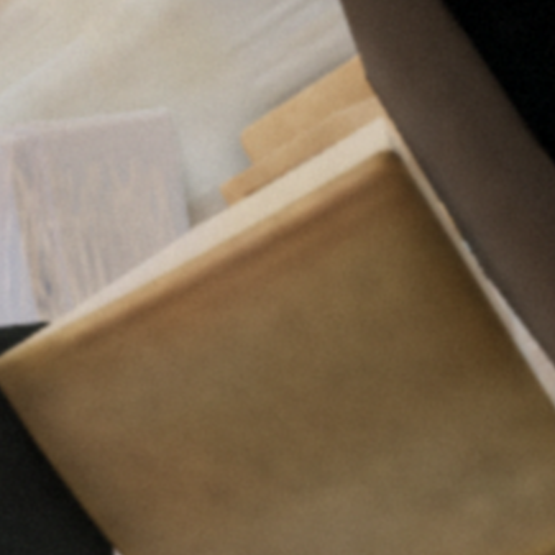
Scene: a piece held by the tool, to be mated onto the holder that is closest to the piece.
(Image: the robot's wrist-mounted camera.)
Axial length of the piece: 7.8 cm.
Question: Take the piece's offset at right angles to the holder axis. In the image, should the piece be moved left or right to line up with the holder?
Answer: Left
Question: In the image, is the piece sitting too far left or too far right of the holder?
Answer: Right
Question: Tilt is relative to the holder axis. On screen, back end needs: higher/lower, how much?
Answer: Lower, 4.7°
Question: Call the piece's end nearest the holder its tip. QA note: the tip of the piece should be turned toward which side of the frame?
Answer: Right
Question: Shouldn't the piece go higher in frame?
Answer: Yes
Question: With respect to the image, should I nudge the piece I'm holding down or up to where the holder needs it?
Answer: up
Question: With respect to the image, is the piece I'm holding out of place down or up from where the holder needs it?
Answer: down
